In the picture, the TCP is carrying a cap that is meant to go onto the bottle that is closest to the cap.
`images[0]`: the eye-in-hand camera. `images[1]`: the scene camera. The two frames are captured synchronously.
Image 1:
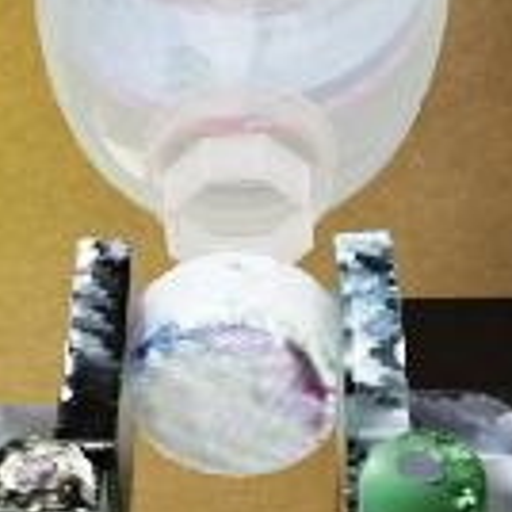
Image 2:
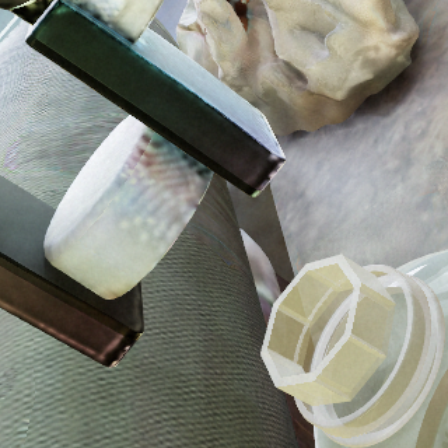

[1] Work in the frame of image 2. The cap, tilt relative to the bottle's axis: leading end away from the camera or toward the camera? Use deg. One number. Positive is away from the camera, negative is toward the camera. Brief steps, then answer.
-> If it were straight, the cap would be seen about 65° from end-on
It's seen about 75° from end-on
Its back end leans 75 - 65 = 10° away from the camera, so its leading end points toward the camera
Answer: -10

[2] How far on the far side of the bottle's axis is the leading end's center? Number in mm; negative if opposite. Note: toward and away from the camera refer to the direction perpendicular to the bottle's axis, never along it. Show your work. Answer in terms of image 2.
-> Image 2: leading end at [160, 216], bottle at [309, 318]
Image 1: leading end at [236, 342], bottle at [238, 228]
Let g be the gap along the axis, d the offset away from image 2's camera, and s the offset downward in image 2
s ≈ -2.1 mm
In image 2 it looks 25.6 mm out along the axis: 0.82 g + 0.58 d = 25.6
In image 1 it looks 14.0 mm out along the axis: 0.67 g - 0.68 d + 0.28 s = 14.0
Solving: g = 27.3 mm, d = 5.5 mm
Answer: 5.5

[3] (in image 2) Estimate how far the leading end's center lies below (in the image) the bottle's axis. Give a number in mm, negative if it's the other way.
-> -2.1

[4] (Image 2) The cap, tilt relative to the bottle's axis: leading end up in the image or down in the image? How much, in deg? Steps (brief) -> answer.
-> Leading end at [160, 216]
10 mm back along its center line: [102, 177]
If it were straight, that would be at [103, 182]
The difference has a component of 3.9 px up in the image
At about 7.46 px/mm, that's 3.9 / 7.46 = 0.5 mm
Its back end leans asin(0.5 / 10) = 3° that way, so its leading end points down in the image
Answer: Down, 3°
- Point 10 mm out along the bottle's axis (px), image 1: [238, 279]
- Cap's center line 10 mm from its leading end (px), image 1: [235, 393]
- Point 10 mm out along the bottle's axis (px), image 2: [260, 291]
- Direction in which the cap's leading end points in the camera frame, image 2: [0.73, 0.59, 0.34]
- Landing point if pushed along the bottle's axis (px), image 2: [298, 296]
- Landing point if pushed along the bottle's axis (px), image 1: [237, 195]

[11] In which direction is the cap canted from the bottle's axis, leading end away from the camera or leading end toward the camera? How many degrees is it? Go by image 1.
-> Away, 10°

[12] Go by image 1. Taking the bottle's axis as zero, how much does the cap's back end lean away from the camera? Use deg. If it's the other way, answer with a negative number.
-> -10
